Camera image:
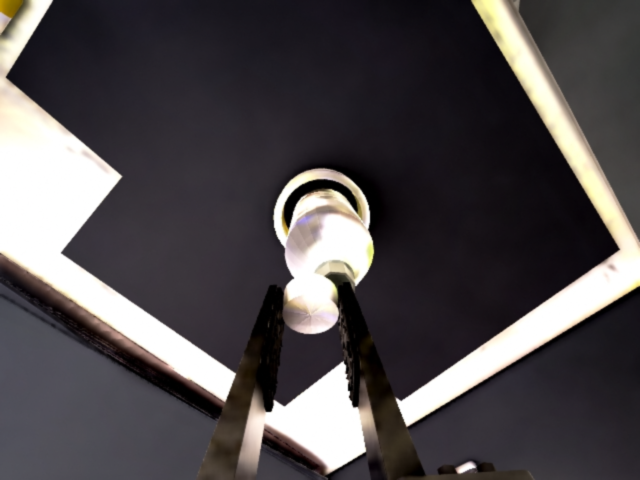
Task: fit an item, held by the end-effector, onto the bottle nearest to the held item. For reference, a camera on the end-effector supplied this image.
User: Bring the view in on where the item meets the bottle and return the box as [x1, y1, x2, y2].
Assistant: [200, 200, 350, 350]
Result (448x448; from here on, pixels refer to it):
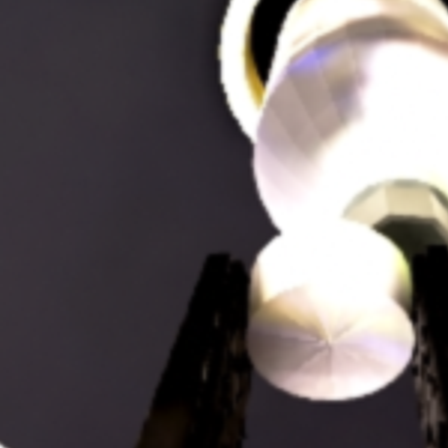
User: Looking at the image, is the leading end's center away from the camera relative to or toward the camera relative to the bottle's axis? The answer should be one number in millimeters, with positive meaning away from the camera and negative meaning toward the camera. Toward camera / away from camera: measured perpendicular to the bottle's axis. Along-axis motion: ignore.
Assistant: -3.1
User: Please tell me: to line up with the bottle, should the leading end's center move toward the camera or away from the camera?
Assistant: away
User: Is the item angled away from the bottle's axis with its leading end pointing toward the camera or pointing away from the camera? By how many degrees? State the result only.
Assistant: toward, 12 degrees
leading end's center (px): (331, 275)
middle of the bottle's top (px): (405, 266)
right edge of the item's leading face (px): (407, 269)
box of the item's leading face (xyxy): [254, 215, 407, 330]
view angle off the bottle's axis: 31 degrees
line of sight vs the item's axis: 42 degrees
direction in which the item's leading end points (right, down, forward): [-0.02, -0.52, 0.85]
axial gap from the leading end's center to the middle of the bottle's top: 6.0 mm
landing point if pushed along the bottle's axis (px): (331, 259)
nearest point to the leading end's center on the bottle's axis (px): (408, 283)
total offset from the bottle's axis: 14.4 mm
